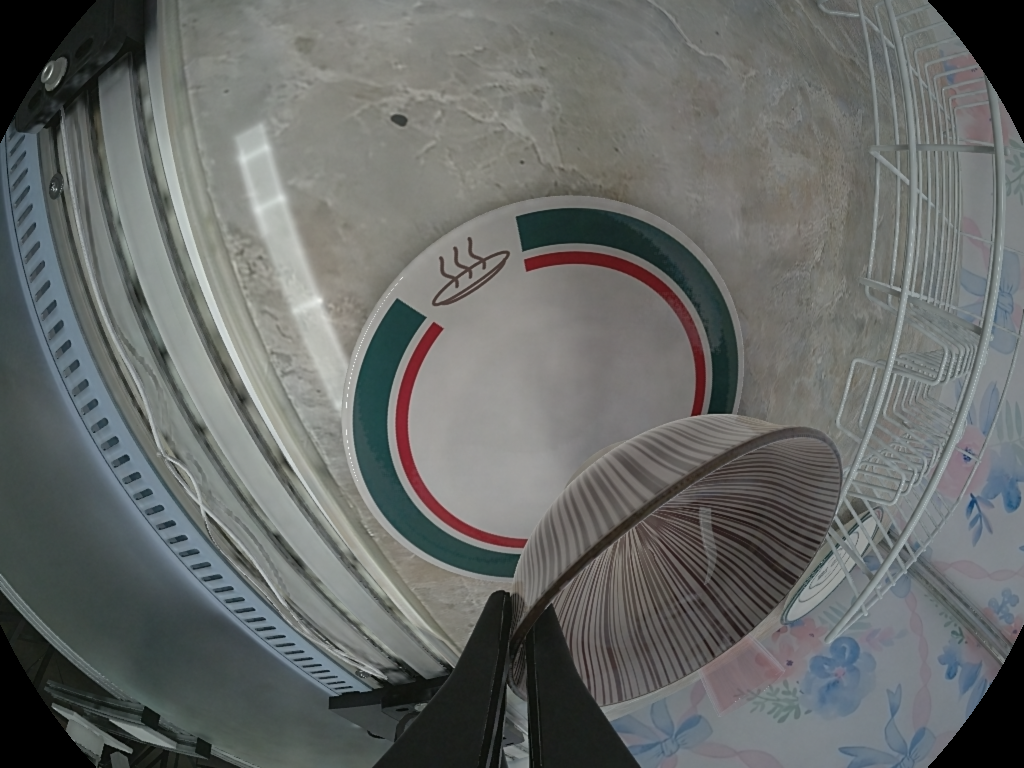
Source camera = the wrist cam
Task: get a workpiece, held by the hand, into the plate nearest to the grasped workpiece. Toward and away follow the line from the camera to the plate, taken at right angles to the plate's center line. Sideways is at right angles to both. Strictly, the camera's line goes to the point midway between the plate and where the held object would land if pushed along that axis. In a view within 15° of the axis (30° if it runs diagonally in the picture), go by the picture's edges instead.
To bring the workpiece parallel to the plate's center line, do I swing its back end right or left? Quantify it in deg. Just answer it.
1° left
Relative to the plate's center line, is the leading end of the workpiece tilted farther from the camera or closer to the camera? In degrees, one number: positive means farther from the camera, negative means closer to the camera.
0
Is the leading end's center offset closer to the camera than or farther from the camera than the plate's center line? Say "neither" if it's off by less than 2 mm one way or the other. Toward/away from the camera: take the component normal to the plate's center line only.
farther
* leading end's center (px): [617, 493]
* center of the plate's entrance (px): [576, 434]
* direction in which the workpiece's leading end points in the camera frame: [-0.23, -0.36, 0.90]
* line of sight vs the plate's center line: 37°
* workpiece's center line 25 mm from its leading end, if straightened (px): [649, 537]
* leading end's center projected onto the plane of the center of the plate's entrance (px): [594, 461]
